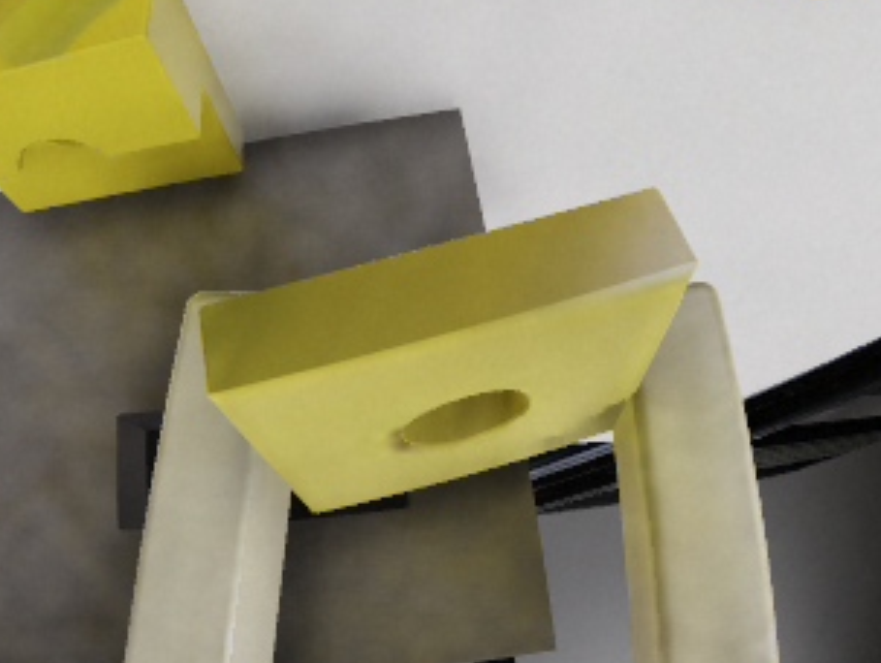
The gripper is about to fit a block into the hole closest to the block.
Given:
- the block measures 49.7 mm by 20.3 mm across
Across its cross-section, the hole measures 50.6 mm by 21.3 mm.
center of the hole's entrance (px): [252, 461]
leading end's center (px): [451, 417]
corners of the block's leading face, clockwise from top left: [290, 399], [574, 322], [616, 430], [313, 515]
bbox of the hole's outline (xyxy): [116, 383, 409, 530]
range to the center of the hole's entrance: 12.4 cm
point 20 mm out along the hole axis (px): [213, 437]
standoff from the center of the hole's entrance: 2.8 mm
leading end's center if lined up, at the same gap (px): [247, 458]
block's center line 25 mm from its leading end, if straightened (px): [446, 374]
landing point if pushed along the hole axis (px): [451, 421]
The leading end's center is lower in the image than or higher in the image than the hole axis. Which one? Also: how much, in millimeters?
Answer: 6.3 mm higher
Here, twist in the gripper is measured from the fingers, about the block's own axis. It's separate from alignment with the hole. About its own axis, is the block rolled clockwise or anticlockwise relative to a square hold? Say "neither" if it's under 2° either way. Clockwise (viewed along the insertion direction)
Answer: anticlockwise
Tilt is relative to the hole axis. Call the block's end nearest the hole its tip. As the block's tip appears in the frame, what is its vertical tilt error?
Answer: Tip tilted down
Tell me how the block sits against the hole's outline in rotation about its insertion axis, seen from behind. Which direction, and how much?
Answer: Counterclockwise, 8 degrees
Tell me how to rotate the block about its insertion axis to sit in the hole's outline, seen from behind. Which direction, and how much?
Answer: Clockwise, 8 degrees
